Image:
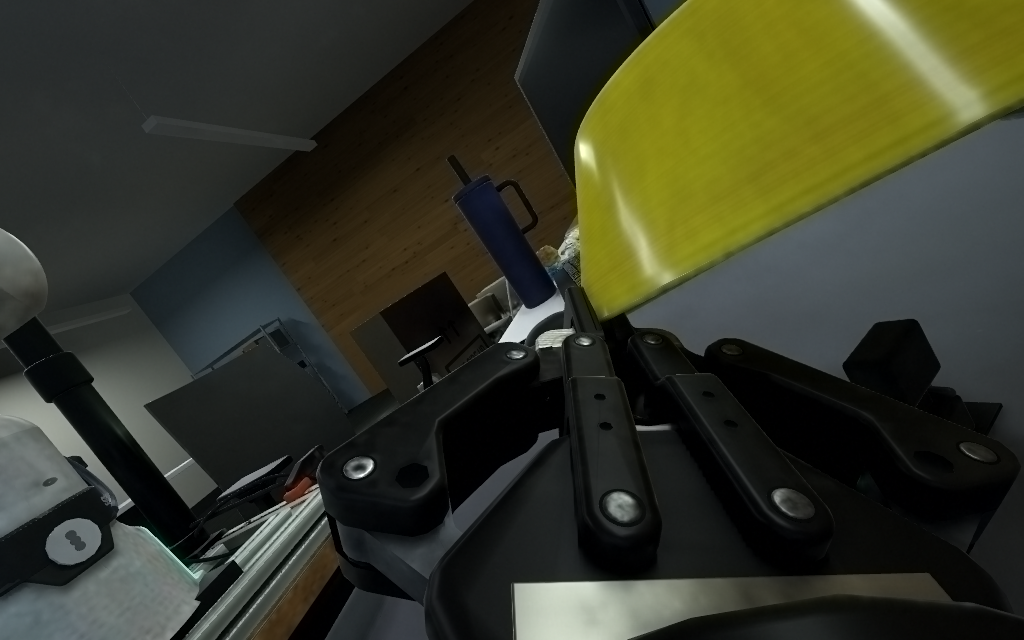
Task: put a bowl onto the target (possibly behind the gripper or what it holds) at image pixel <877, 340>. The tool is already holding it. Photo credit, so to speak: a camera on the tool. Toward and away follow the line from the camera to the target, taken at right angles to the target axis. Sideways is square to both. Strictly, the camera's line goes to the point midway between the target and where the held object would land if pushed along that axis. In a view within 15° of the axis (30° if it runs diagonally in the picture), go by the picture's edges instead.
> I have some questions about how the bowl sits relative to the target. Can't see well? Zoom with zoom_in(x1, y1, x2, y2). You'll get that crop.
zoom_in(414, 0, 1024, 610)
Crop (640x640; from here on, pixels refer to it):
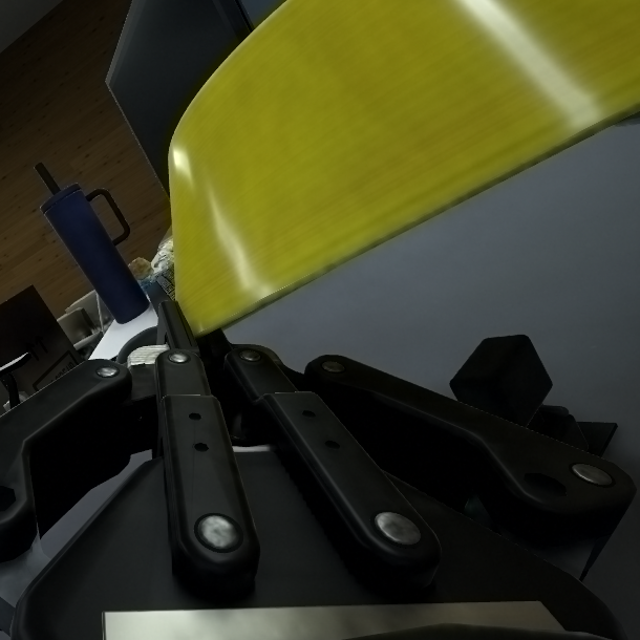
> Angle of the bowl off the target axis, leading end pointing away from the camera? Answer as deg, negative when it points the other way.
-15
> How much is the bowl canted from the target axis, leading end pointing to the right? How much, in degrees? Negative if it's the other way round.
2
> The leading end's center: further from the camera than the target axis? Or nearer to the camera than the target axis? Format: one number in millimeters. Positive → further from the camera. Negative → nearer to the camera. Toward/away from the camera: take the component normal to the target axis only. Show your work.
Leading end at (422, 223), target at (486, 356)
Gap along the axis ≈ 53.3 mm
Pushed straight on, it lands at (493, 358)
Its miss has a component of 3.3 px nearer to the camera
Scale that way ≈ 1.44 px/mm
Offset = 3.3 / 1.44 = 2.3 mm
=> -2.3
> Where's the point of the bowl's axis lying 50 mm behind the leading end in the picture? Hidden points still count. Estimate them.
(345, 94)
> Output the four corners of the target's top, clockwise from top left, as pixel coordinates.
(481, 336), (527, 331), (492, 380), (445, 382)
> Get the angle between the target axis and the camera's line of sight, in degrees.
62°
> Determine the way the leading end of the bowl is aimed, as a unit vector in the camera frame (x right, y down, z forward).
[0.46, 0.89, -0.09]
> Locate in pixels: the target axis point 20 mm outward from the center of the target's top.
(461, 308)
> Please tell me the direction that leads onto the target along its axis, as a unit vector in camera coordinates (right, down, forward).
[0.54, 0.83, 0.14]
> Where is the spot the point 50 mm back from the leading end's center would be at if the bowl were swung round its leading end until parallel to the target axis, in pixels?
(349, 85)
